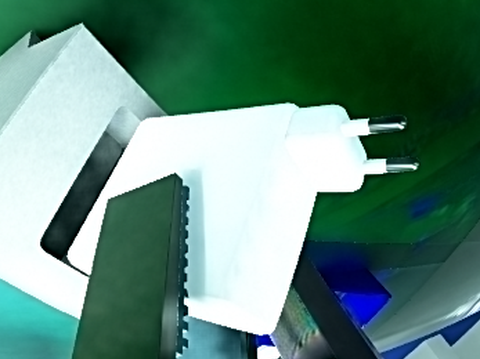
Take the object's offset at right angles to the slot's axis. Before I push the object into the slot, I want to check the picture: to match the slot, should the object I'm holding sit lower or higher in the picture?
higher
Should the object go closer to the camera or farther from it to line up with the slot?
Closer
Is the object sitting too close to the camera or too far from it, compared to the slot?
Too far
